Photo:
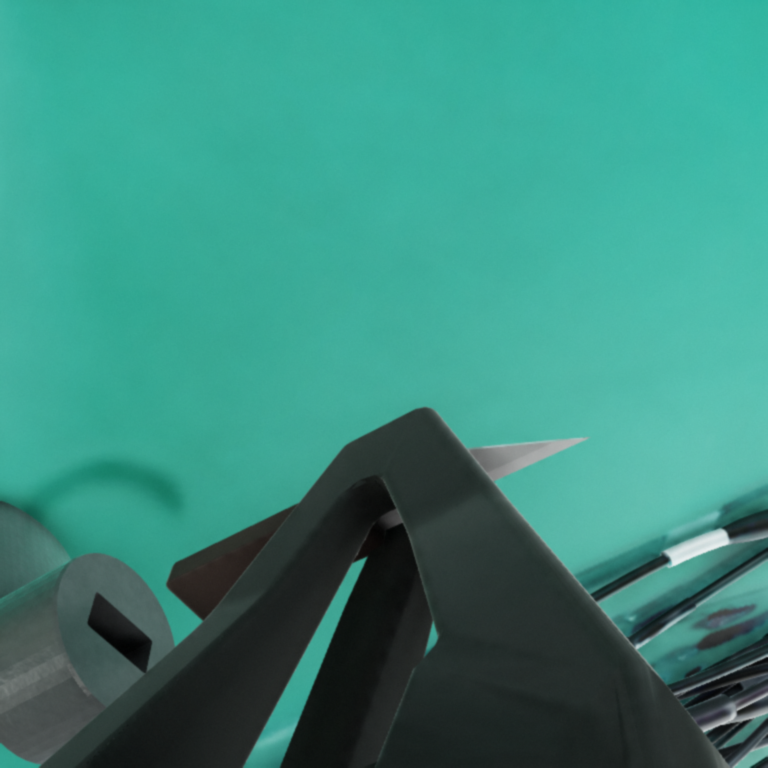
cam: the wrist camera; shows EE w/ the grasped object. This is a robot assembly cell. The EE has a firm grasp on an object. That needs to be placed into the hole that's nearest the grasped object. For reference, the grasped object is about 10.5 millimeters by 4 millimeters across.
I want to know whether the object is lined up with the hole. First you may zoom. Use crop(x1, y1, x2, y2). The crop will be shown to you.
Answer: crop(0, 468, 300, 768)
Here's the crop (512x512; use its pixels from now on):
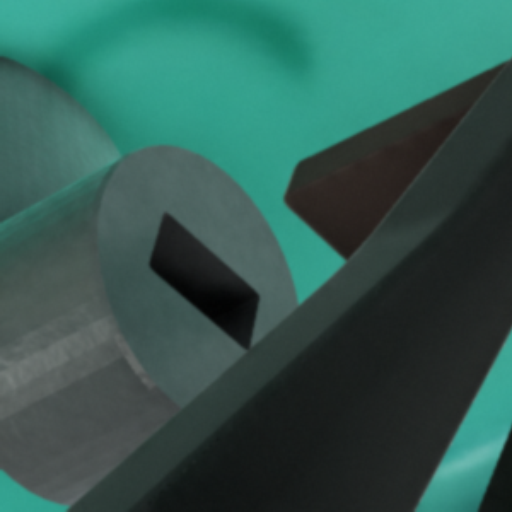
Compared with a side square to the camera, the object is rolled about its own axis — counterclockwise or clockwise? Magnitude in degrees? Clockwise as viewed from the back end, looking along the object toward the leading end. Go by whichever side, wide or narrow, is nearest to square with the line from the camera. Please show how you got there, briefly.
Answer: Across its leading end, its midline runs from x=279, y=184 to x=357, y=256
Square to the camera, that would run from x=296, y=165 to x=342, y=276
So it's rolled about 35° counterclockwise
=> Counterclockwise, 35°
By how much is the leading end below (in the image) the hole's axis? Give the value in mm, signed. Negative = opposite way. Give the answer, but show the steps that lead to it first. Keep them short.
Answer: Leading end at x=319, y=220, hole at x=206, y=281
Gap along the axis ≈ 12.7 mm
Pushed straight in, it lands at x=204, y=281
Its miss has a component of 1.1 px up in the image
Scale that way ≈ 11.3 px/mm
Offset = 1.1 / 11.3 = 0.1 mm
=> -0.1
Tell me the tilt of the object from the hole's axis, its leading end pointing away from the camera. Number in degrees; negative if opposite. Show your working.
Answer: Leading end at x=319, y=220
10 mm back along its center line: x=407, y=179
If it were straight, that would be at x=413, y=171
The difference has a component of 7.6 px toward the camera
At about 5.34 px/mm, that's 7.6 / 5.34 = 1.4 mm
Its back end leans asin(1.4 / 10) = 8° that way, so its leading end points away from the camera
=> 8
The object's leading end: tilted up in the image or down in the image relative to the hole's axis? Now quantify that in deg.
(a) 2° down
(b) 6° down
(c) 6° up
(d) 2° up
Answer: d
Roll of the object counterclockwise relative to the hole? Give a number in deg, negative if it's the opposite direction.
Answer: -2
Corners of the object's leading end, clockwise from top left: x=286, y=167, x=363, y=239, x=352, y=273, x=273, y=201
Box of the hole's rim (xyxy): [148, 209, 260, 352]
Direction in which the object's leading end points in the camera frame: [-0.83, 0.43, 0.36]
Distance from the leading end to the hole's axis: 0.3 mm
